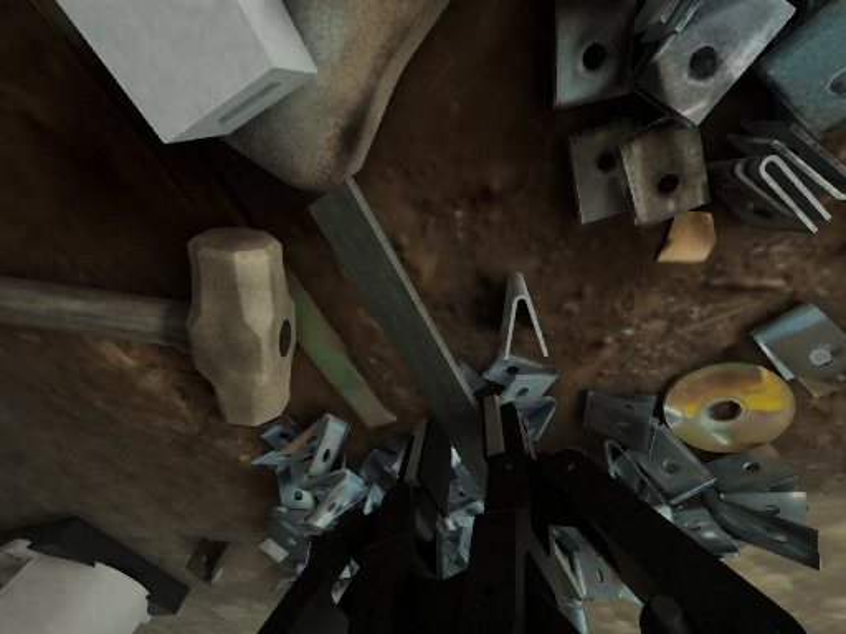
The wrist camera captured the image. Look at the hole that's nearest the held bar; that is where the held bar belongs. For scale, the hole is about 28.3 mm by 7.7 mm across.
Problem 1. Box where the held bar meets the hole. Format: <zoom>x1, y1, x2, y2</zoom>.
<zoom>140, 20, 550, 430</zoom>
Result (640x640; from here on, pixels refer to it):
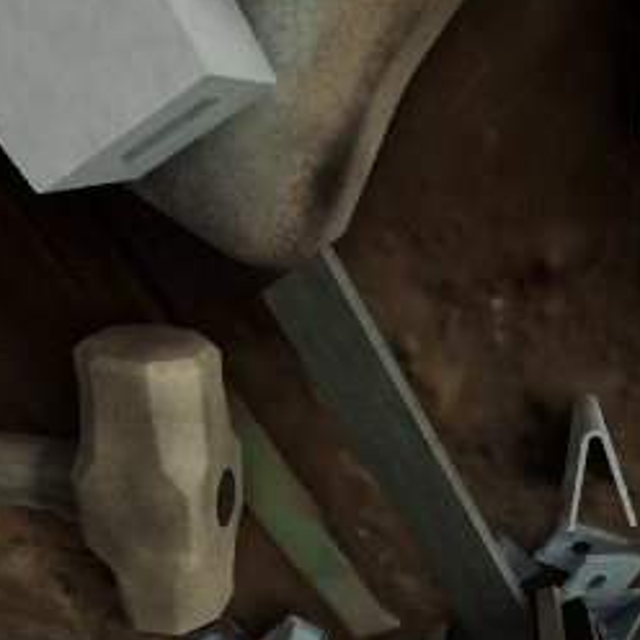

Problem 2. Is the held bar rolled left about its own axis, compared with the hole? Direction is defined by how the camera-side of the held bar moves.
yes

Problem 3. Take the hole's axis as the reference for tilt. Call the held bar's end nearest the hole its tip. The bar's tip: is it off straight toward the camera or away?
Away, by 10°.

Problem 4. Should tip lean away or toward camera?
toward

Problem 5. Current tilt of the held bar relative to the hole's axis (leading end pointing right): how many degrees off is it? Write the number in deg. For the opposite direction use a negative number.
0
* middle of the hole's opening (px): [161, 134]
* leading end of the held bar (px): [293, 270]
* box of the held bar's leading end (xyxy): [259, 243, 331, 293]
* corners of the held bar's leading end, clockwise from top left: [259, 293], [320, 247], [331, 243], [270, 289]
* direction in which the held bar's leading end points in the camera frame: [-0.47, -0.84, -0.28]
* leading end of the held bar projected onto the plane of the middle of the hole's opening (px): [200, 111]
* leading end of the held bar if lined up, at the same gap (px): [258, 289]
